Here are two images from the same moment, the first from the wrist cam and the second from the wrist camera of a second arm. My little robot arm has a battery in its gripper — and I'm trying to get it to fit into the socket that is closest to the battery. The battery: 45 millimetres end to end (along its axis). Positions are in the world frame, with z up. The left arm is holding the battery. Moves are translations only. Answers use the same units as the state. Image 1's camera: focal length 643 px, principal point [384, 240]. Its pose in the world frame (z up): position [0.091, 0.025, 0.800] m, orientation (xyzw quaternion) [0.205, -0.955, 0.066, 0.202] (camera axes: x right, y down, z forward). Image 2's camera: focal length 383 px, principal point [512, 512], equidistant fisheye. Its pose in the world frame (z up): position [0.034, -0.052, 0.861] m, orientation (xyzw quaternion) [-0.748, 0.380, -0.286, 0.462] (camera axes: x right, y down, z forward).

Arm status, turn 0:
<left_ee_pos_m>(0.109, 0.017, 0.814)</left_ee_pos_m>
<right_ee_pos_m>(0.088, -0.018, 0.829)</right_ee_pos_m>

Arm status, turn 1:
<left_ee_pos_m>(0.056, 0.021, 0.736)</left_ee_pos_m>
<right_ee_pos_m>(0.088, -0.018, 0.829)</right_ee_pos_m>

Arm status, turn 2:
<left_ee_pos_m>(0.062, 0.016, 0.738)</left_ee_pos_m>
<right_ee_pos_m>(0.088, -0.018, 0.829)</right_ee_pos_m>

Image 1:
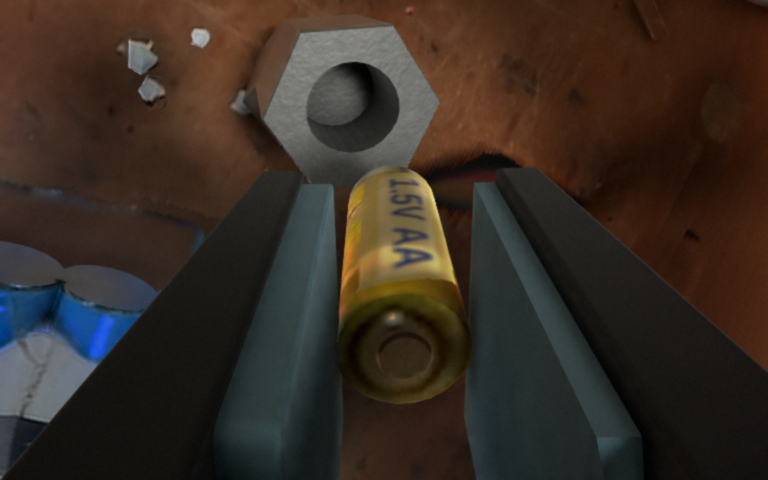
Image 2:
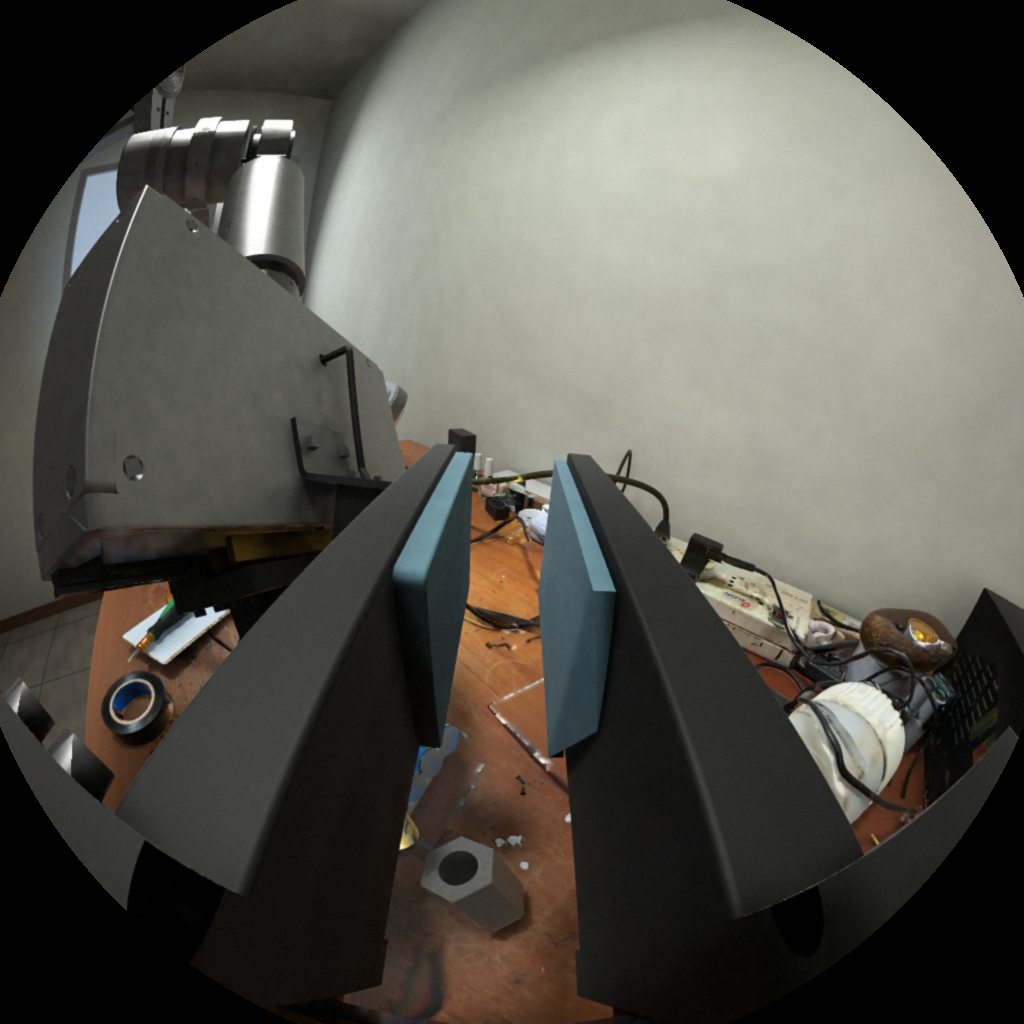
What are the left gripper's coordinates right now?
(0.062, 0.016, 0.738)
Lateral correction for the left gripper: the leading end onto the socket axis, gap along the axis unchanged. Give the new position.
(0.069, 0.009, 0.742)
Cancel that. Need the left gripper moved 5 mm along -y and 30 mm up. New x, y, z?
(0.062, 0.011, 0.768)
